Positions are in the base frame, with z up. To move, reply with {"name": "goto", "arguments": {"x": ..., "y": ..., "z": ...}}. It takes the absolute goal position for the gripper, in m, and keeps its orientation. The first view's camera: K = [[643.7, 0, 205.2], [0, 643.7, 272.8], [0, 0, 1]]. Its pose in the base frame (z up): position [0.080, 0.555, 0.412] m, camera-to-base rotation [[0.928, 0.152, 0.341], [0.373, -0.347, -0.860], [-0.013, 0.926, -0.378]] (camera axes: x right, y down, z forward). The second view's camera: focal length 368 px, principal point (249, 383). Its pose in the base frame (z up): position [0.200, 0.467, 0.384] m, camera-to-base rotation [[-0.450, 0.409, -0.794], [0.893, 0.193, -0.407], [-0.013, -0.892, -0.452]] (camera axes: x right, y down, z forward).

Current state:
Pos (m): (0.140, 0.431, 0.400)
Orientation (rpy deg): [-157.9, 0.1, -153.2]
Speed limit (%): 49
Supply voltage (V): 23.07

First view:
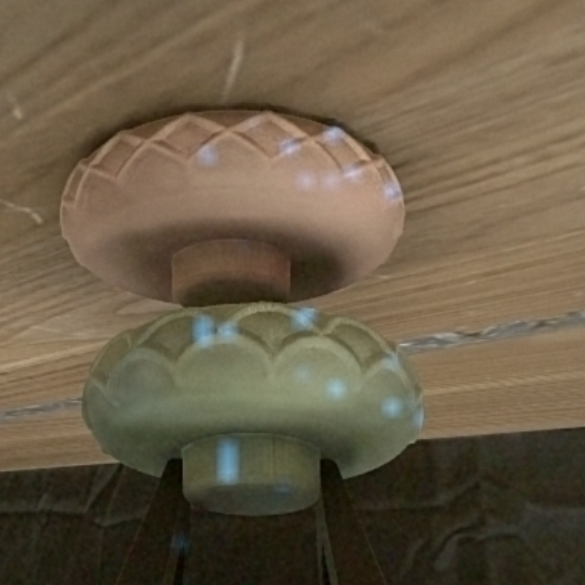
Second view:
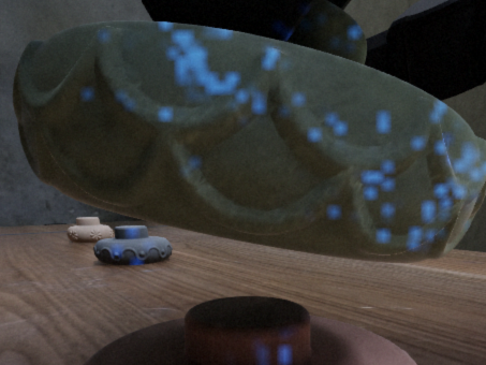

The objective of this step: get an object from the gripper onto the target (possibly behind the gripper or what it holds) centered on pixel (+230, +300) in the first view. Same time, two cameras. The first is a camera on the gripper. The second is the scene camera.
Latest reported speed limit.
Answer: 49%
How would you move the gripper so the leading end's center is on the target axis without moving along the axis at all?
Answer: {"name": "goto", "arguments": {"x": 0.137, "y": 0.429, "z": 0.400}}
